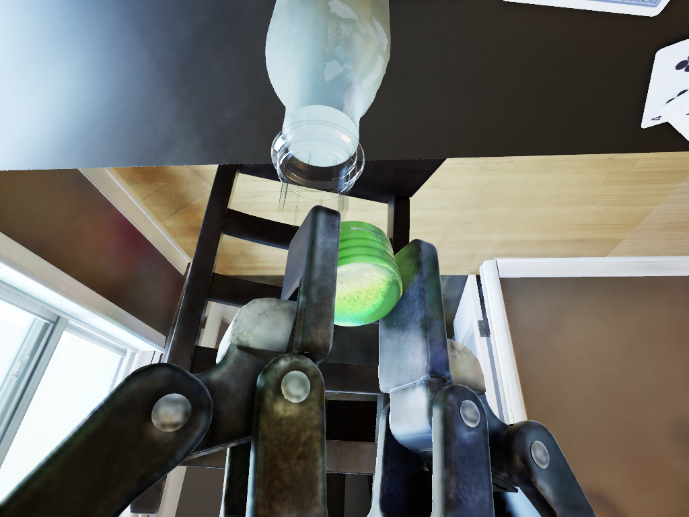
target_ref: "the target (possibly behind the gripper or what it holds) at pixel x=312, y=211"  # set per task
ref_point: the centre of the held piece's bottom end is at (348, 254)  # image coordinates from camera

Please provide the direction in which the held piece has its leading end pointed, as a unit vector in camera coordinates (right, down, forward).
[-0.11, -0.67, 0.74]
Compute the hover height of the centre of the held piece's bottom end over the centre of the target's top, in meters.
0.0078 m
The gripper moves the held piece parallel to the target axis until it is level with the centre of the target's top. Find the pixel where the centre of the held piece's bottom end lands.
(349, 233)
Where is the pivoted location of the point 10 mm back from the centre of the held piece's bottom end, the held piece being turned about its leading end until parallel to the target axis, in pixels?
(347, 284)
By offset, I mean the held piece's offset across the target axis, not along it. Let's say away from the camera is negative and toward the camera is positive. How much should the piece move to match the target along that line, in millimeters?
+9.4 mm
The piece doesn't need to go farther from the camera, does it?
No, it doesn't.
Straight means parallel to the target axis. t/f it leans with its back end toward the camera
true
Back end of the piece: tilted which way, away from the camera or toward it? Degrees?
Toward the camera, 18°
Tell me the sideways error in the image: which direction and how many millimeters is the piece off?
Right, 11.5 mm
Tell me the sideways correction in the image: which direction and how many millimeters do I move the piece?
Left, 11.5 mm
